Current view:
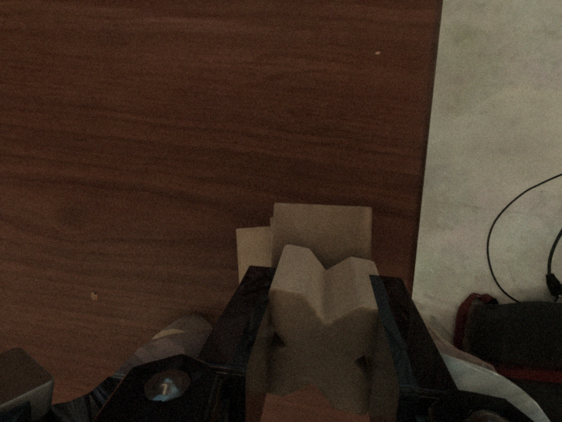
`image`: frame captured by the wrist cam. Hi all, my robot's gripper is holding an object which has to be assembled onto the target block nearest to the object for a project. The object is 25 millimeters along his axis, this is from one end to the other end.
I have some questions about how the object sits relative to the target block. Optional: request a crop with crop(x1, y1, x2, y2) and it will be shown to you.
crop(190, 140, 460, 410)
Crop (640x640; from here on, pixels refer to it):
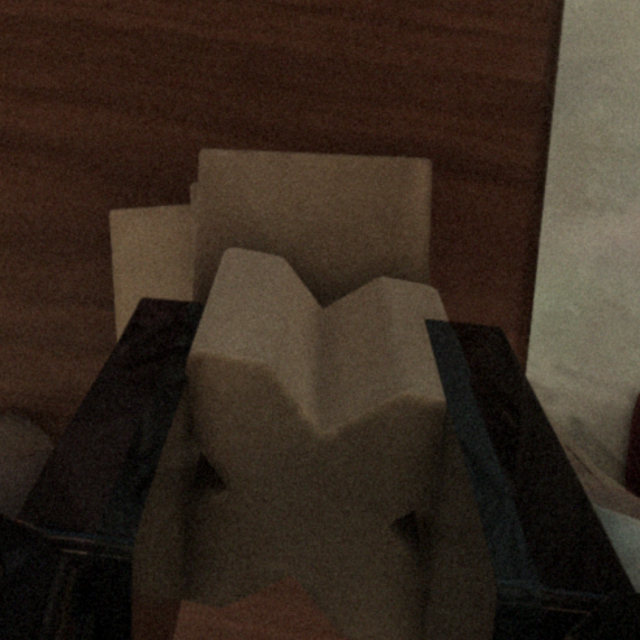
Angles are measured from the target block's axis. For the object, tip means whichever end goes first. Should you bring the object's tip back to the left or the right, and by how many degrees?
The left, 4°
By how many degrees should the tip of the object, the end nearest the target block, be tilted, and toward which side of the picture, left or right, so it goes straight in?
4° to the left
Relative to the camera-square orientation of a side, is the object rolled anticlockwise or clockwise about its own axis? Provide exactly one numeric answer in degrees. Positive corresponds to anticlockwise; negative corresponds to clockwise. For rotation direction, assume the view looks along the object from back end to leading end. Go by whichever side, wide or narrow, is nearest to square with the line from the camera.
-9
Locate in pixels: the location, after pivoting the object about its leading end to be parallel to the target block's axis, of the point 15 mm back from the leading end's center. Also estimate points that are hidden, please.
(319, 393)
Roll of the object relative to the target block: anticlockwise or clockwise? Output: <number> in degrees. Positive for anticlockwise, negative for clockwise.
-8
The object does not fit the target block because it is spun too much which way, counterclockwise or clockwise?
clockwise
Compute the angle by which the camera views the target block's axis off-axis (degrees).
5
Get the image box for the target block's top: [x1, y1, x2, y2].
[186, 146, 434, 394]
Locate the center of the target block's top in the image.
(310, 268)
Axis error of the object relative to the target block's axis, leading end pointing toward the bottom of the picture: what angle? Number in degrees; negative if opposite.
-17
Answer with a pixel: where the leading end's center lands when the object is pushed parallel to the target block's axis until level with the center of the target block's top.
(307, 351)
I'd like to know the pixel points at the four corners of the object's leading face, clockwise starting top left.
(225, 244), (440, 286), (392, 477), (192, 433)
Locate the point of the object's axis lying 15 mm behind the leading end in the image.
(308, 438)
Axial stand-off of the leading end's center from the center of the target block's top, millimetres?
Can't tell exactly from nearly end-on: probably 2 to 13 mm. A look from the side would help.
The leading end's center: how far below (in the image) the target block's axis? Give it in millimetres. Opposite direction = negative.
10.0
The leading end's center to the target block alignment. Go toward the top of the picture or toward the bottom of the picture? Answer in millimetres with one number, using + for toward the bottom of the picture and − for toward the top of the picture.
-10.0
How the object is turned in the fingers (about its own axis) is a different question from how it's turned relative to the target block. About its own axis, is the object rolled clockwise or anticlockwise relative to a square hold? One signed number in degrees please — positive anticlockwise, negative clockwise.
-7
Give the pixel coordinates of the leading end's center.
(310, 363)
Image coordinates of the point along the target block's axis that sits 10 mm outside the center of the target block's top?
(315, 274)
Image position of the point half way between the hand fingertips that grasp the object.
(309, 399)
